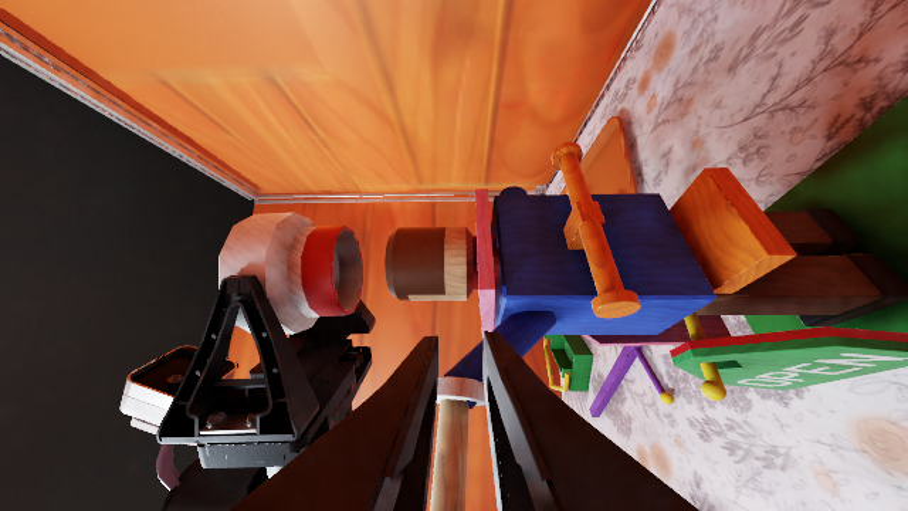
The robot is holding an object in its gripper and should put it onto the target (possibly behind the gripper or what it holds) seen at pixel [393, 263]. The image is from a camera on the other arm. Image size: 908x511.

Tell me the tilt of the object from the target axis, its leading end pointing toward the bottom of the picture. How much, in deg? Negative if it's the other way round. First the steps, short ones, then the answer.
Leading end at (349, 269)
50 mm back along its center line: (271, 273)
If it were straight, that would be at (273, 270)
The difference has a component of 3.4 px toward the bottom of the picture
At about 1.55 px/mm, that's 3.4 / 1.55 = 2.2 mm
Its rear end leans asin(2.2 / 50) = 3° that way, so its leading end points toward the top of the picture
=> -3

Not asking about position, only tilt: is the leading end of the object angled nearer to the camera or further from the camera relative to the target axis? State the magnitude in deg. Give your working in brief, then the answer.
Leading end at (349, 269)
50 mm back along its center line: (271, 273)
If it were straight, that would be at (273, 270)
The difference has a component of 2.2 px nearer to the camera
At about 1.03 px/mm, that's 2.2 / 1.03 = 2.1 mm
Its rear end leans asin(2.1 / 50) = 2° that way, so its leading end points further from the camera
=> 2° further

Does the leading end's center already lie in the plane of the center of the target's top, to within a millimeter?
no
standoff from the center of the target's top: 29.2 mm
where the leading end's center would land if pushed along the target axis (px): (394, 269)
